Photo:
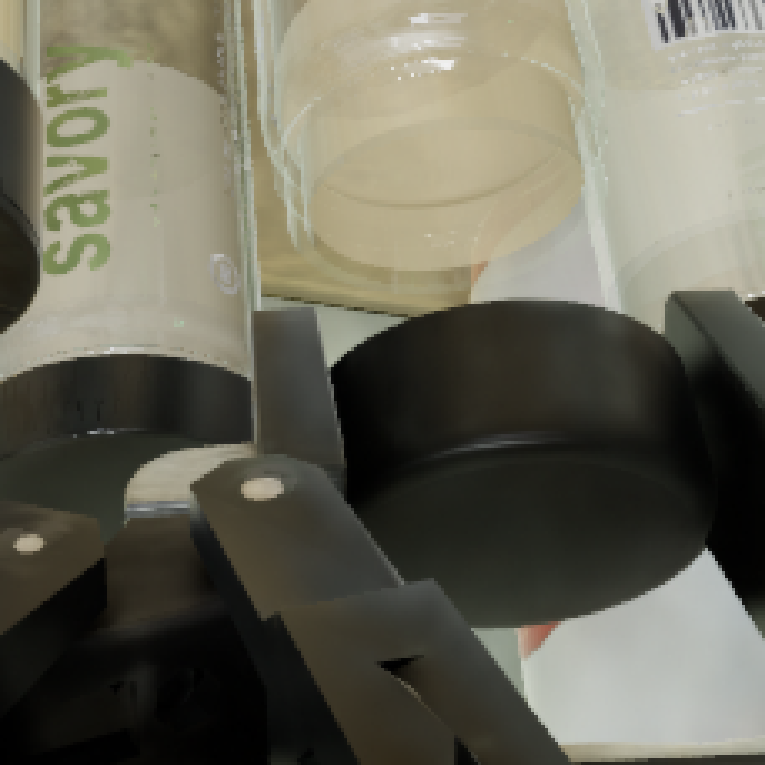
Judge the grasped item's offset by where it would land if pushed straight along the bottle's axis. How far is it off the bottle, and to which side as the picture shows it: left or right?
1.9 mm to the right
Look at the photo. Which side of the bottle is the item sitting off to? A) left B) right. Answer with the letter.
B
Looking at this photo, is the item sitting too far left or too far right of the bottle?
It's sitting too far right.
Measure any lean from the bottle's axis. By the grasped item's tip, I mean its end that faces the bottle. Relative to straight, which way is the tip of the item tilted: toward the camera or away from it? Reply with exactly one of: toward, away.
away
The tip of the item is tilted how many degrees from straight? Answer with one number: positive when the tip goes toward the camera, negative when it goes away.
-6°
